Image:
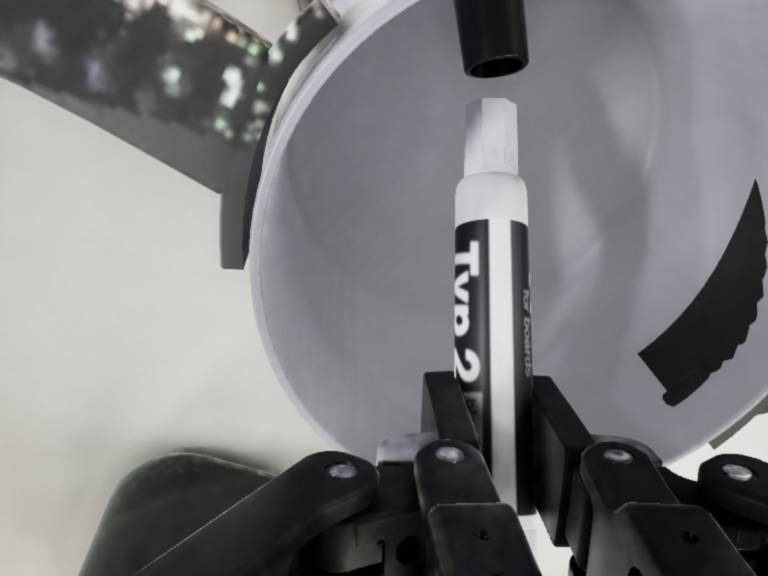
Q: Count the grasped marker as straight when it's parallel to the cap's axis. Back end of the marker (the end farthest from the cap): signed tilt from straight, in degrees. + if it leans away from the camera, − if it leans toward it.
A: -10.0°

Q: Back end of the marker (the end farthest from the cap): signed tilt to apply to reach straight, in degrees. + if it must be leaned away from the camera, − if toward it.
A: 10.0°

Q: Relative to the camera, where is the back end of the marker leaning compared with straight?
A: Toward the camera

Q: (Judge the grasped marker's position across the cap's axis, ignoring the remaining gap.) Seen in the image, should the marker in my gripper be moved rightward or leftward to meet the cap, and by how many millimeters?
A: Rightward, 3 mm

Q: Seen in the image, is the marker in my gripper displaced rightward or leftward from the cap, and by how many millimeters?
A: Leftward, 3 mm

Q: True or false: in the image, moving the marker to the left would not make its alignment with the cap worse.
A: False

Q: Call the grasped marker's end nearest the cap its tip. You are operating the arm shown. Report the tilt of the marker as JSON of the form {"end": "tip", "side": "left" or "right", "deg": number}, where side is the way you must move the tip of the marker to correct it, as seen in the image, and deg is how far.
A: {"end": "tip", "side": "left", "deg": 5.0}

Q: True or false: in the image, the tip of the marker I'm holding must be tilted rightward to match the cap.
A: False

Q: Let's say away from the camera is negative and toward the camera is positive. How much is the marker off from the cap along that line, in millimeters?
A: +4 mm

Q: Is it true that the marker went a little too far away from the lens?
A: No

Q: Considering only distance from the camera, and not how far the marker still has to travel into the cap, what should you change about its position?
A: Move it farther from the camera
